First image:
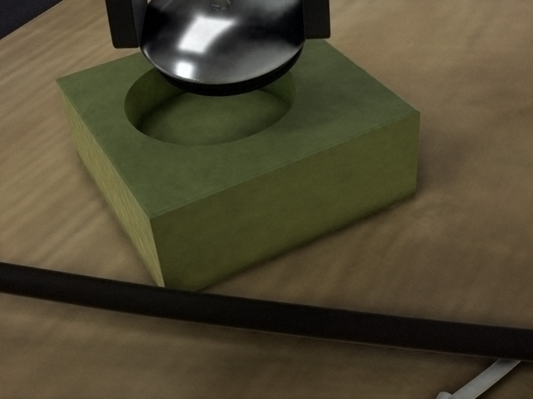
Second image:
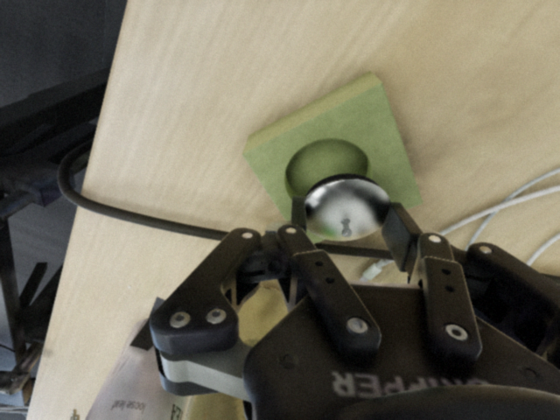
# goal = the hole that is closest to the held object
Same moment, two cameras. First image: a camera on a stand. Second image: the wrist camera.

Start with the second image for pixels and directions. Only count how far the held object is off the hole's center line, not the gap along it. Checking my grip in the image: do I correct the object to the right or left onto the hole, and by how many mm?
Left, 6.2 mm
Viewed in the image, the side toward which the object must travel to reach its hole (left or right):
Left
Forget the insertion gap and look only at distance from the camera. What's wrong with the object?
Too far from the camera.
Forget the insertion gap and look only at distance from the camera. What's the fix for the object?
Move it toward the camera.
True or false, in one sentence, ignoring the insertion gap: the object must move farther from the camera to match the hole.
False, it must not move farther from the camera.
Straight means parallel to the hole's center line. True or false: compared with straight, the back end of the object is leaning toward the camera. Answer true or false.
false
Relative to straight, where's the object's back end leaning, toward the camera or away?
It's leaning away from the camera.
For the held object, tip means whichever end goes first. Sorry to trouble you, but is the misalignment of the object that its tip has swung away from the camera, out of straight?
No
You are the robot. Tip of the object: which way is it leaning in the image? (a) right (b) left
a
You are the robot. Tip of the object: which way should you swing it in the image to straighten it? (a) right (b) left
b
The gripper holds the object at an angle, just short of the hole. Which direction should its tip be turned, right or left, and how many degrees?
Left, 3 degrees
